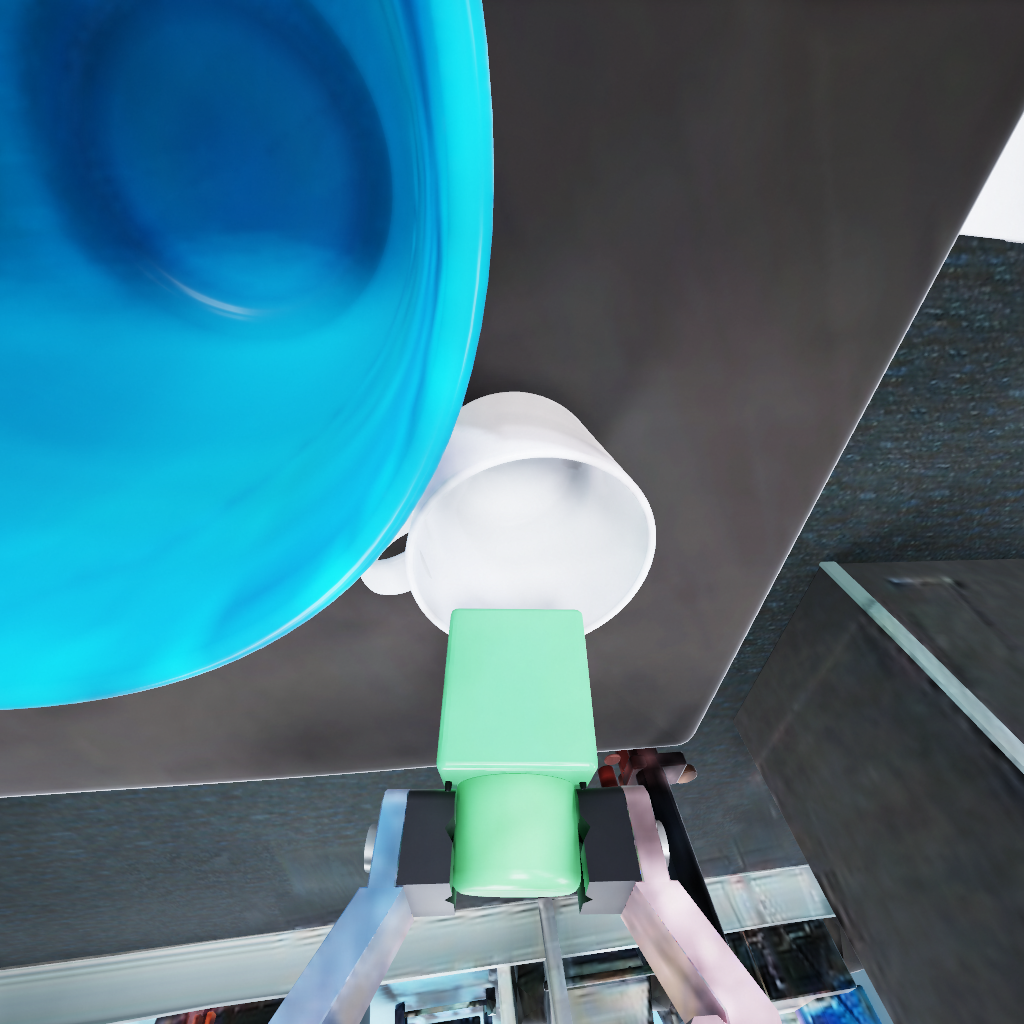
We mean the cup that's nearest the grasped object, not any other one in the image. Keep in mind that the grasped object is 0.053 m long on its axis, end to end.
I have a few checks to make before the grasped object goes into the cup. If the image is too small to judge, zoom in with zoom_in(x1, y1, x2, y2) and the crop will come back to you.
zoom_in(220, 394, 850, 1024)
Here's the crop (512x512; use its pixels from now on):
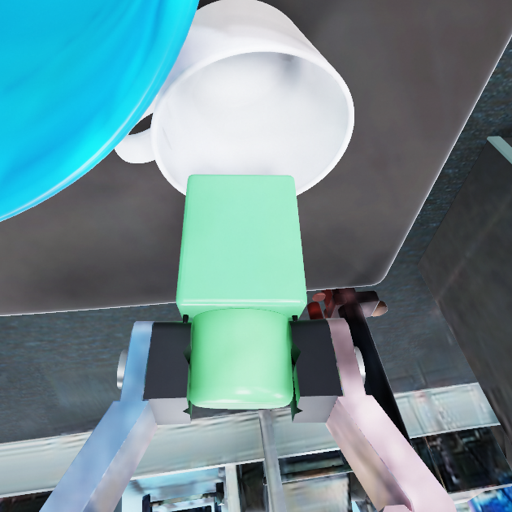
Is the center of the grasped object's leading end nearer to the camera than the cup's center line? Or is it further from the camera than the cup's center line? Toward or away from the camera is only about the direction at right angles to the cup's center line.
further
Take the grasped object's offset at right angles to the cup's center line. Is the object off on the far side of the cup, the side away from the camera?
Yes
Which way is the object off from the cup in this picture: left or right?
left
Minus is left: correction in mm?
8 mm
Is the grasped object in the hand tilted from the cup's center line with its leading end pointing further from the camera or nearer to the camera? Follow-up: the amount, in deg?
nearer, 13°
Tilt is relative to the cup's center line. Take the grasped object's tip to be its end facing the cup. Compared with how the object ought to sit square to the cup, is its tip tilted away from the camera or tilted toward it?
Toward it
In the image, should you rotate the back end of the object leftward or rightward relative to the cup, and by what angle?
Rightward, 9°
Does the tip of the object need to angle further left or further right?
Further left
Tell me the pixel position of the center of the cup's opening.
(253, 137)
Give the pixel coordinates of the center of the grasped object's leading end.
(240, 197)
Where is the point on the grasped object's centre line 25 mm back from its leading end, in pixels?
(240, 279)
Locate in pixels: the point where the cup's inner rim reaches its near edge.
(238, 53)
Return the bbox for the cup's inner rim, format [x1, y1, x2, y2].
[156, 51, 348, 203]
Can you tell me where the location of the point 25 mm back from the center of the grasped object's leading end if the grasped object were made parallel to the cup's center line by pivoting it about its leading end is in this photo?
(252, 269)
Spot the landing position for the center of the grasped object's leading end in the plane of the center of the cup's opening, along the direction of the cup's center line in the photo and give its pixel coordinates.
(238, 184)
